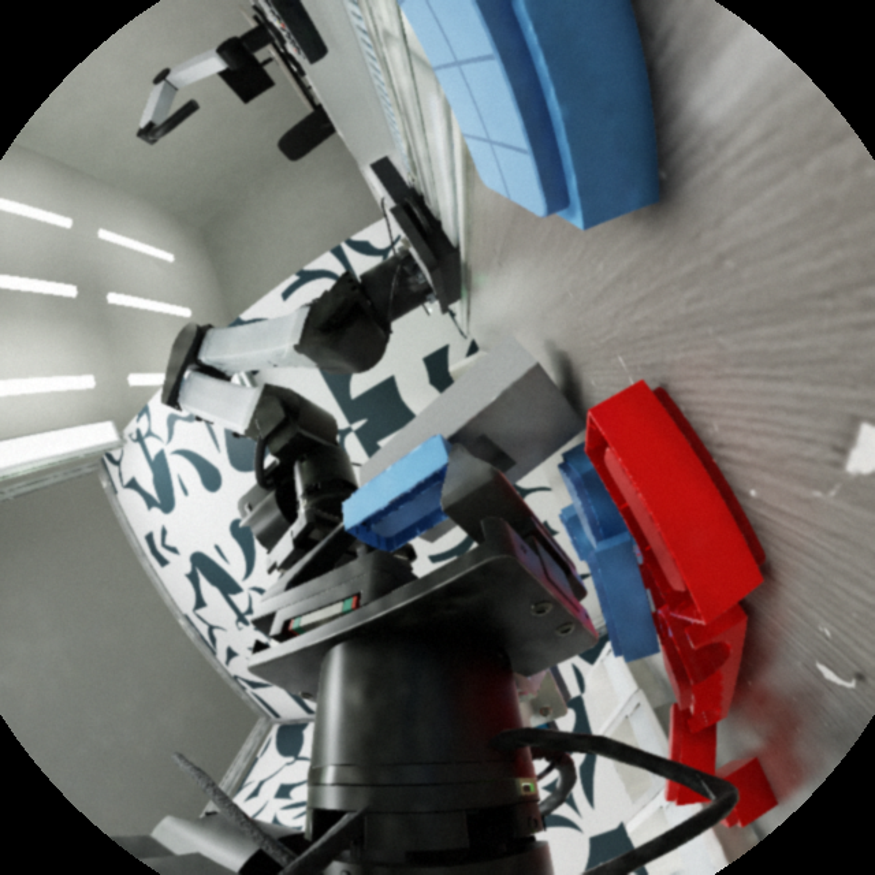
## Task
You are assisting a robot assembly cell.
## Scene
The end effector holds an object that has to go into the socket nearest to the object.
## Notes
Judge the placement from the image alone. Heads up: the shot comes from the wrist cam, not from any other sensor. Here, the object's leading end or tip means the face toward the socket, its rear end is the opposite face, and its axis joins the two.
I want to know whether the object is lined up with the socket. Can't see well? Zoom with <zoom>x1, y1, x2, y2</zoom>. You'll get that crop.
<zoom>190, 290, 590, 690</zoom>
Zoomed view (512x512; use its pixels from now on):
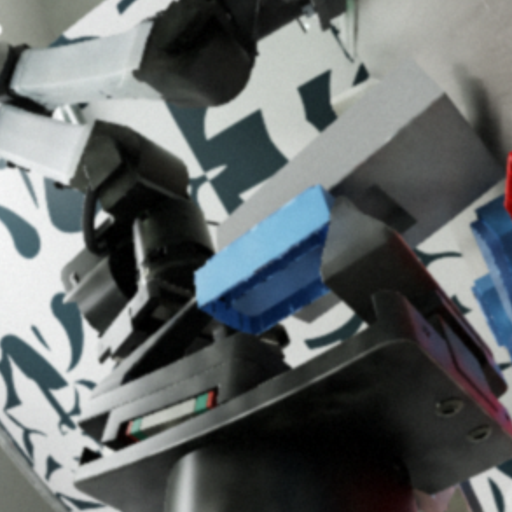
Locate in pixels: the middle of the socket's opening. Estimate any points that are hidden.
[338, 249]
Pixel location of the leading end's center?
[276, 241]
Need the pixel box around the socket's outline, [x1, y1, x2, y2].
[258, 182, 418, 302]
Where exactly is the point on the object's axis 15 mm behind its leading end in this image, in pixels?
[282, 268]
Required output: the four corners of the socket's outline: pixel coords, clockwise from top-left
[258, 275], [373, 182], [418, 221], [309, 302]
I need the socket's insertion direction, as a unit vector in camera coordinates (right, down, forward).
[-0.20, -0.61, 0.77]
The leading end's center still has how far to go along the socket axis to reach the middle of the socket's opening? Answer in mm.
0.7 mm
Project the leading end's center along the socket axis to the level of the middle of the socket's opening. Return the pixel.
[276, 240]
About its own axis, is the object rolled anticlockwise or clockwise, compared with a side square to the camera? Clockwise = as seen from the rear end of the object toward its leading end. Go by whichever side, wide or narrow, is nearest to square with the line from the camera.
Anticlockwise
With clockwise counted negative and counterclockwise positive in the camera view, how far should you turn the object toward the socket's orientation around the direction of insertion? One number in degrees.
+6.2°
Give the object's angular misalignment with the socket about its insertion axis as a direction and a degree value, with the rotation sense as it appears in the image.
clockwise 6.2 deg
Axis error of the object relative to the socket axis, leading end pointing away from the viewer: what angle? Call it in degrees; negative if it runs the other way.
-0.6
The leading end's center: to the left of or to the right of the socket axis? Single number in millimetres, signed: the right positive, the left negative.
-24.3
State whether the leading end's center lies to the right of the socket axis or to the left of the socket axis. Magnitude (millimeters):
Left, 24.3 mm
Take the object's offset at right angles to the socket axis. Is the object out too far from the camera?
No
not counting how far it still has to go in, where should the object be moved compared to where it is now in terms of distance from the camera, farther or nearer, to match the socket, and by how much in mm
farther, 15.4 mm
